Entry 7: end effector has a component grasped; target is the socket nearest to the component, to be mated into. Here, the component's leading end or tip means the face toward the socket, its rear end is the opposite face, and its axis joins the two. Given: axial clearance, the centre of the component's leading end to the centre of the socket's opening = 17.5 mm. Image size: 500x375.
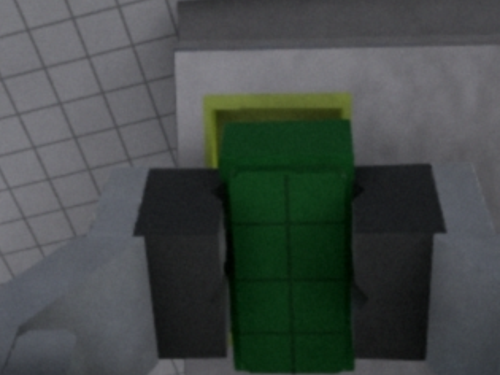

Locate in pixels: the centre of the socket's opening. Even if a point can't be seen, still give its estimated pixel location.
(278, 223)
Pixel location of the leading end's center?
(290, 229)
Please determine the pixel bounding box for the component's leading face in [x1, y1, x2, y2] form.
[223, 118, 351, 326]
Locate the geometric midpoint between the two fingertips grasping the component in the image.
(289, 206)
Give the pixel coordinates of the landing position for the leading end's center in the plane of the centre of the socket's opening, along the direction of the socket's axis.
(290, 194)
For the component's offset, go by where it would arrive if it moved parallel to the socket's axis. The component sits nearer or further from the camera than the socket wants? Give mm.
Nearer, 5 mm.
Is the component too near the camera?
Yes
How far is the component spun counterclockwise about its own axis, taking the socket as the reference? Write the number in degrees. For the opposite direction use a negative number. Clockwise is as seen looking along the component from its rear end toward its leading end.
1
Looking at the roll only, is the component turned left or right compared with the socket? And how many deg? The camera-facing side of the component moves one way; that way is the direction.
1° left
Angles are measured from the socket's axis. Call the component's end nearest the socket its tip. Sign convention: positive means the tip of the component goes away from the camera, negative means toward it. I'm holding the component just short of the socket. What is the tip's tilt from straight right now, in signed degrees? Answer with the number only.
-15
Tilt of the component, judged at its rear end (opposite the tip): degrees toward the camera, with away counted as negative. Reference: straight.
-15°
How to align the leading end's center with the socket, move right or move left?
left
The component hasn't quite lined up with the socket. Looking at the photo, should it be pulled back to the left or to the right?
It should be pulled back to the left.
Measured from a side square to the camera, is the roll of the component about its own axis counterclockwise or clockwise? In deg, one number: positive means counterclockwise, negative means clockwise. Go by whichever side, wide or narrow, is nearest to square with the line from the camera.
3
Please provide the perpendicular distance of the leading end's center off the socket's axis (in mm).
5
